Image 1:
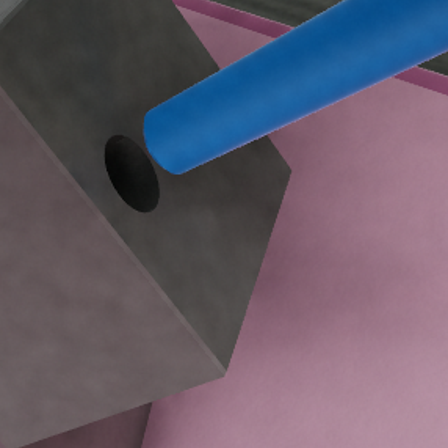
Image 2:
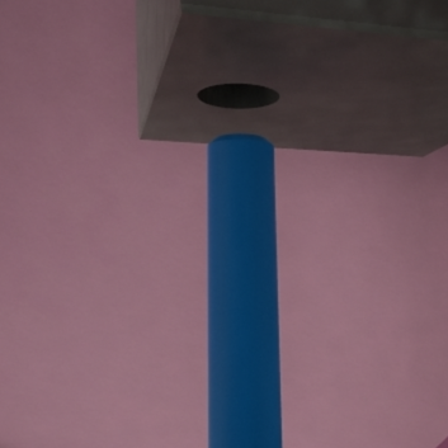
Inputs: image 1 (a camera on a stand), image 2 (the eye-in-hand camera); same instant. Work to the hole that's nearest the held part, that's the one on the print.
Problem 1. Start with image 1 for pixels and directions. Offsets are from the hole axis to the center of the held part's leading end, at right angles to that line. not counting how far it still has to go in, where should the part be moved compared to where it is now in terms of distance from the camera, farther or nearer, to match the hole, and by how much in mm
farther, 1 mm
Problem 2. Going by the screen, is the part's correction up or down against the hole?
The correction is down on the screen.
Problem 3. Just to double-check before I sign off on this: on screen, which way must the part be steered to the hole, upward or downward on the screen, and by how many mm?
Downward, 1 mm
